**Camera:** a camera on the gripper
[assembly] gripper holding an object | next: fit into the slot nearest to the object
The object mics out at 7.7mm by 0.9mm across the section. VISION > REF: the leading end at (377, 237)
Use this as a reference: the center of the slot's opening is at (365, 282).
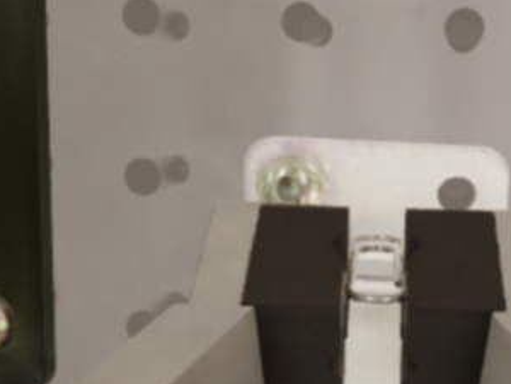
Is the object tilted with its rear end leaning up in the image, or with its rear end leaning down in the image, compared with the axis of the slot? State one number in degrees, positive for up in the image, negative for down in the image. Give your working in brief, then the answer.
Leading end at (377, 237)
30 mm back along its center line: (374, 289)
If it were straight, that would be at (349, 283)
The difference has a component of 5.5 px down in the image
At about 9.5 px/mm, that's 5.5 / 9.5 = 0.6 mm
Its rear end leans asin(0.6 / 30) = 1° that way, so its leading end points up in the image
Answer: -1
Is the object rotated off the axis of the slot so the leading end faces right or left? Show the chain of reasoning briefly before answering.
Leading end at (377, 237)
30 mm back along its center line: (374, 289)
If it were straight, that would be at (349, 283)
The difference has a component of 24.2 px right
At about 9.65 px/mm, that's 24.2 / 9.65 = 2.5 mm
Its rear end leans asin(2.5 / 30) = 5° that way, so its leading end points left
Answer: Left
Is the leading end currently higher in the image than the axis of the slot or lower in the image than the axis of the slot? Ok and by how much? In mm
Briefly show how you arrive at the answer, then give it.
Leading end at (377, 237), slot at (365, 282)
Gap along the axis ≈ 3.2 mm
Pushed straight in, it lands at (379, 233)
Its miss has a component of 48.8 px up in the image
Scale that way ≈ 6.8 px/mm
Offset = 48.8 / 6.8 = 7.2 mm
Answer: 7.2 mm higher
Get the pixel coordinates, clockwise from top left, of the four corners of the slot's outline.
(332, 272), (398, 276), (398, 292), (332, 288)
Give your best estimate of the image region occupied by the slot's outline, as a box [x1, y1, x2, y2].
[332, 272, 398, 292]
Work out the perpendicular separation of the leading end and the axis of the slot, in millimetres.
7.5
